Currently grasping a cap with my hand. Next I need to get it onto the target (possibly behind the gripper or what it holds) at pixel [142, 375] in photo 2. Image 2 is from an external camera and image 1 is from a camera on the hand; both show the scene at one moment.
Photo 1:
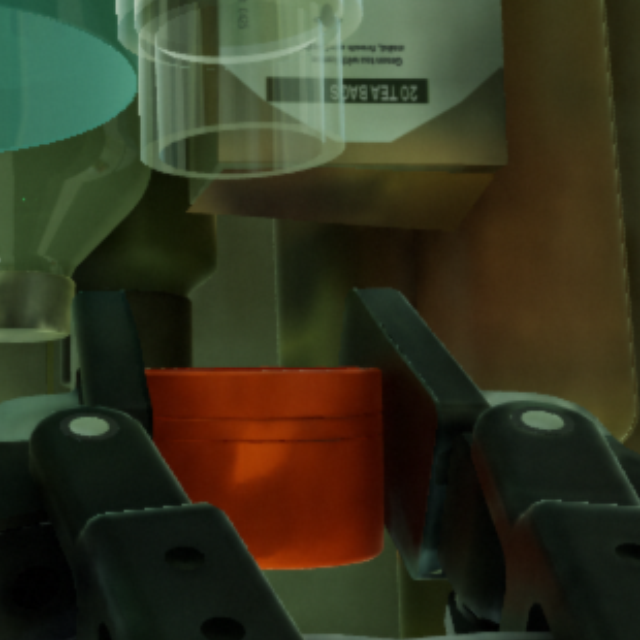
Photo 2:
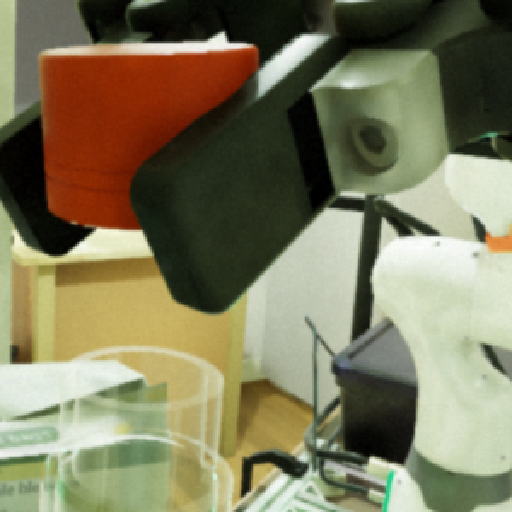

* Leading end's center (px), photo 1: [249, 369]
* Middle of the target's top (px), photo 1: [241, 152]
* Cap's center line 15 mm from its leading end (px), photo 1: [252, 488]
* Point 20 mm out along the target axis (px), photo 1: [245, 305]
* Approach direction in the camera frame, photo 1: [0.00, -0.99, 0.16]
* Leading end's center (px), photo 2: [153, 201]
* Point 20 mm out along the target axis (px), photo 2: [148, 253]
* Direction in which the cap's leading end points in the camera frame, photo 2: [0.03, 0.95, 0.31]
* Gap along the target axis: 28.2 mm
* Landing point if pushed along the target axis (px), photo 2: [144, 375]
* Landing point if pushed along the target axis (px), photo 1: [243, 152]
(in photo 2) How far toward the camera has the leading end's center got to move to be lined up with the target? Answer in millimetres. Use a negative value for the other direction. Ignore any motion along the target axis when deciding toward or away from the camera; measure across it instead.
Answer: 0.1
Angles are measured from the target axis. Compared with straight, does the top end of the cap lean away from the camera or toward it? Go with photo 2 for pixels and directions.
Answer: toward
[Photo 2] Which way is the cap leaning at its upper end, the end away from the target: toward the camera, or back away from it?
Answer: Toward the camera
